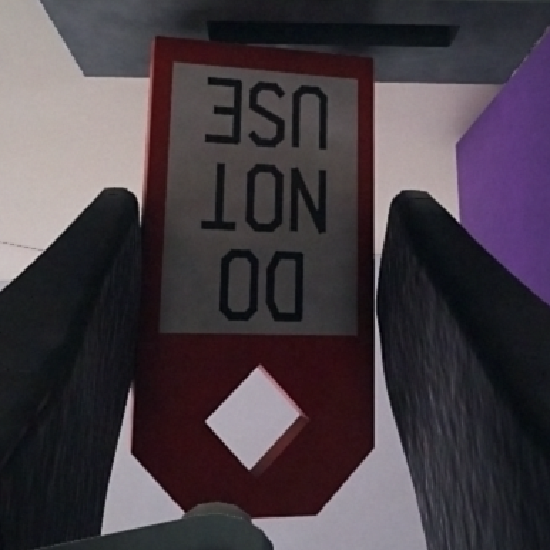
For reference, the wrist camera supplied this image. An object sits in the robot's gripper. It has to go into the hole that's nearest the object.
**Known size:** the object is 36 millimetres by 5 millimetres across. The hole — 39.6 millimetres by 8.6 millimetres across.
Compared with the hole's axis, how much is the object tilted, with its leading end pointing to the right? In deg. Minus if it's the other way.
1

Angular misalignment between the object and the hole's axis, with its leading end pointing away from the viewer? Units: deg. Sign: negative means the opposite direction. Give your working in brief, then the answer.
If it were straight, the object would be seen about 67° from end-on
It's seen about 73° from end-on
Its back end leans 73 - 67 = 6° away from the viewer, so its leading end points toward the viewer
=> -6

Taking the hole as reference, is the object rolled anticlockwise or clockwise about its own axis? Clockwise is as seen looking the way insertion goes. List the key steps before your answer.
Across its leading end, its midline runs from (153, 39) to (369, 61)
Matched to the hole, that would run from (153, 48) to (376, 53)
So it's rolled about 15° clockwise
=> Clockwise

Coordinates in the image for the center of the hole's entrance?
(331, 34)

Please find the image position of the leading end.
(264, 50)

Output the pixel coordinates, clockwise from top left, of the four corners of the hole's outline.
(205, 20), (461, 25), (449, 47), (209, 42)

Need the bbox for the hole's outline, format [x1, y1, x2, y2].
[205, 20, 461, 47]

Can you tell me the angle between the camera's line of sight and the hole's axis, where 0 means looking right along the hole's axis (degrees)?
66°

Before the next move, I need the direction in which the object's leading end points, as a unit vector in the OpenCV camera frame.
[0.03, -0.98, 0.22]

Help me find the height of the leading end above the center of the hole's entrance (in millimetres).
2.3 mm

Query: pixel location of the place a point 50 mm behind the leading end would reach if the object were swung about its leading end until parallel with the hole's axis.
(256, 377)

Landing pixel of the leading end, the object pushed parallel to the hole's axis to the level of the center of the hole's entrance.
(265, 37)
